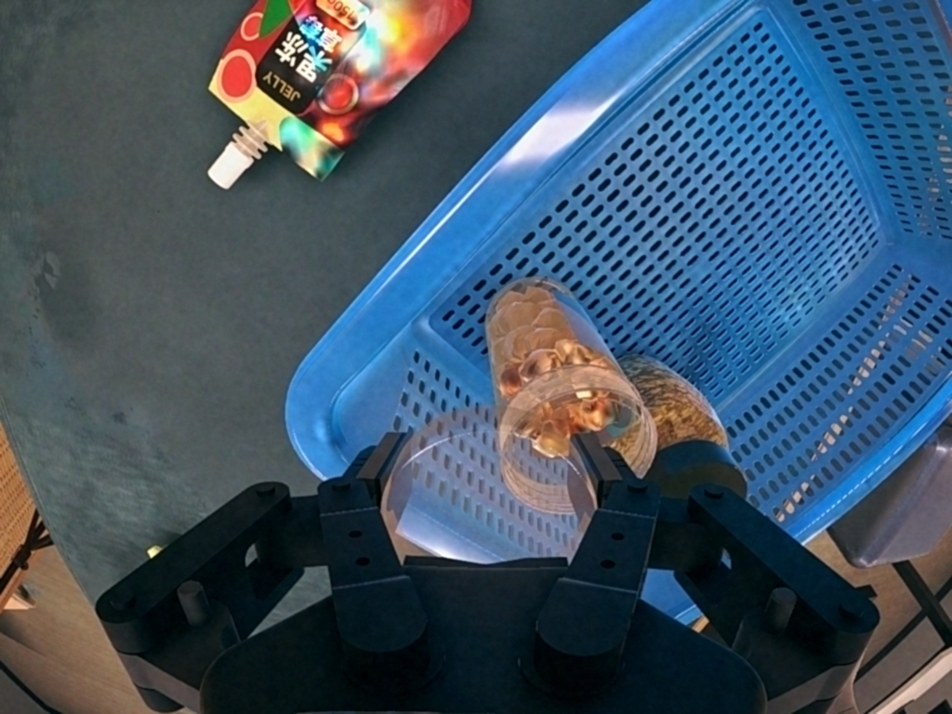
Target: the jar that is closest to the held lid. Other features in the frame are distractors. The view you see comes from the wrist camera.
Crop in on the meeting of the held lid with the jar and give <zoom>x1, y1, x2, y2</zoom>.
<zoom>190, 174, 730, 714</zoom>
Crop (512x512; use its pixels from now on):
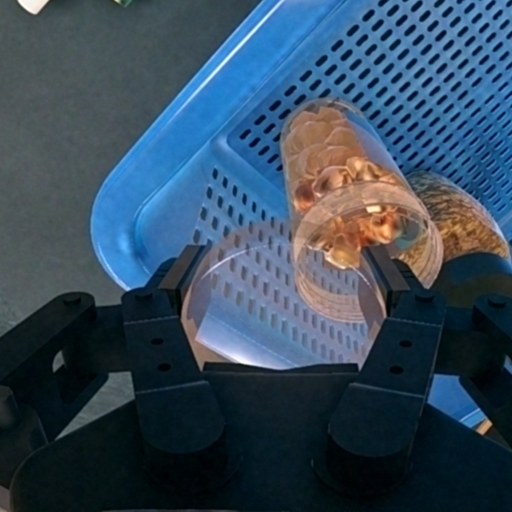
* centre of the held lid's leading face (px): (283, 307)
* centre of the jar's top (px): (371, 269)
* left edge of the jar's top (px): (295, 286)
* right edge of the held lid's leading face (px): (376, 287)
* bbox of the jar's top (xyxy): [294, 203, 443, 323]
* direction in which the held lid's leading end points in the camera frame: [0.03, -0.22, 0.97]
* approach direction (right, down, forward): [-0.04, -0.46, 0.89]
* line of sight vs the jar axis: 42°
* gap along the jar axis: 27.1 mm
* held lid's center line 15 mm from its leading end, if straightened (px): (287, 346)
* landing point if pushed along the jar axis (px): (278, 251)
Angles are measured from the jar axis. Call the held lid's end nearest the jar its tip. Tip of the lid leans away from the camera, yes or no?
Yes
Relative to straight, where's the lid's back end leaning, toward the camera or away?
It's leaning toward the camera.
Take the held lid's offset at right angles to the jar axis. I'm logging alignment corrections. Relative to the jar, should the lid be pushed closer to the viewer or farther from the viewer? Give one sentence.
It should be pushed farther from the viewer.
